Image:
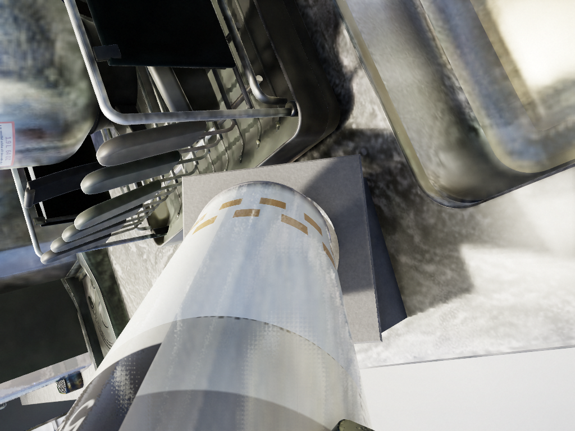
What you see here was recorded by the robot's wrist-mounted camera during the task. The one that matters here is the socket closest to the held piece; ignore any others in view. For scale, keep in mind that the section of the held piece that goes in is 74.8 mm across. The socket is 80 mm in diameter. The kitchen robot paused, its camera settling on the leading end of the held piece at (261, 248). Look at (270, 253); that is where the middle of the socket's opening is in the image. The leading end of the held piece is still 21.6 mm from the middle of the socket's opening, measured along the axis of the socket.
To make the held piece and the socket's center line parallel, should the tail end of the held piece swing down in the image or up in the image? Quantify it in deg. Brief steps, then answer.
Leading end at (261, 248)
50 mm back along its center line: (253, 293)
If it were straight, that would be at (235, 233)
The difference has a component of 58.7 px down in the image
At about 2.36 px/mm, that's 58.7 / 2.36 = 24.9 mm
Its tail end leans asin(24.9 / 50) = 30° that way, so its leading end points up in the image
Final answer: up, 30°
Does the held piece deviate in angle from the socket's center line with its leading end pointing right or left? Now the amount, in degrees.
left, 7°
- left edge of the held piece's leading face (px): (193, 253)
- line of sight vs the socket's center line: 13°
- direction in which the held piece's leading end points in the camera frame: [0.01, -0.31, 0.95]
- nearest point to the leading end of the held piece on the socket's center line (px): (262, 248)
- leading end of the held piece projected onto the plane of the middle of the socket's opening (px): (269, 252)
